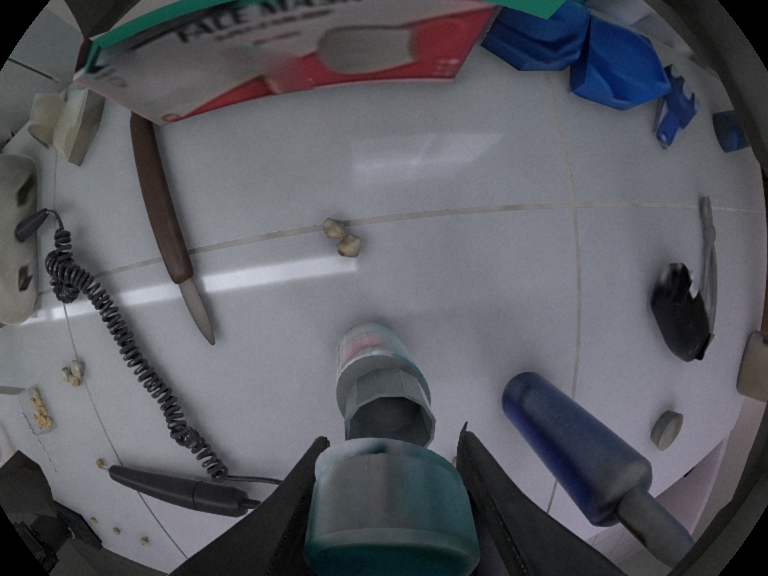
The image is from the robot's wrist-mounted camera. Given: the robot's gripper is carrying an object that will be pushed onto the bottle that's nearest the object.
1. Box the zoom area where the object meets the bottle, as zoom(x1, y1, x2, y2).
zoom(210, 276, 510, 576)
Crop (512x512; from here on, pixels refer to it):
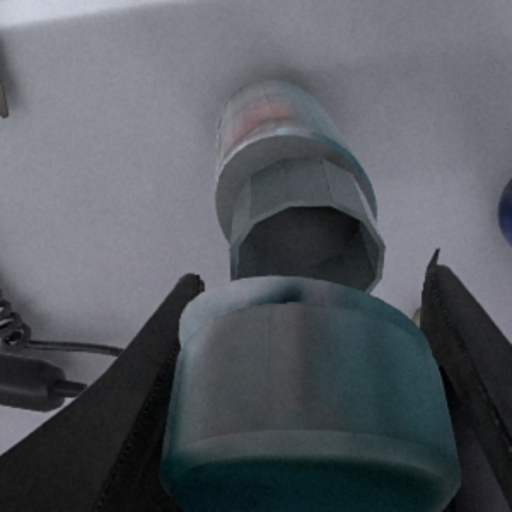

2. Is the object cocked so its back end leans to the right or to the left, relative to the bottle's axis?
Left

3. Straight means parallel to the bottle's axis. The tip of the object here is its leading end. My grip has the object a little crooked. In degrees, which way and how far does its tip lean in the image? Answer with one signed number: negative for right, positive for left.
-7.8°

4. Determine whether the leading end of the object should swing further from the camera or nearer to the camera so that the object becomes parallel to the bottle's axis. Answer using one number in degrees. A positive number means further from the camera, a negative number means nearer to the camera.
10.6

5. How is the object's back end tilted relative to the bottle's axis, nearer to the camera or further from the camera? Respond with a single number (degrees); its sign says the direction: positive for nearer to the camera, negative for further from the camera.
-10.6

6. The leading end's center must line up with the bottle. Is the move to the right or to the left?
Right

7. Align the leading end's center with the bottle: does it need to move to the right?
Yes

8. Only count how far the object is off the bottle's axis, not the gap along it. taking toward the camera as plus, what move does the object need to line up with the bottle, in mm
-0.9 mm

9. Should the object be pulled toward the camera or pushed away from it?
pushed
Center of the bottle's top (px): (308,266)
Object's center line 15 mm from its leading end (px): (300,453)
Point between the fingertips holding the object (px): (314,292)
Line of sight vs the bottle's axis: 35.7°
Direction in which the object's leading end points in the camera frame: [0.06, -0.33, 0.94]
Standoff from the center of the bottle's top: 28.1 mm
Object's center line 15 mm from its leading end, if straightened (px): (315,443)
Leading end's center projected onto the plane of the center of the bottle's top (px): (295,264)
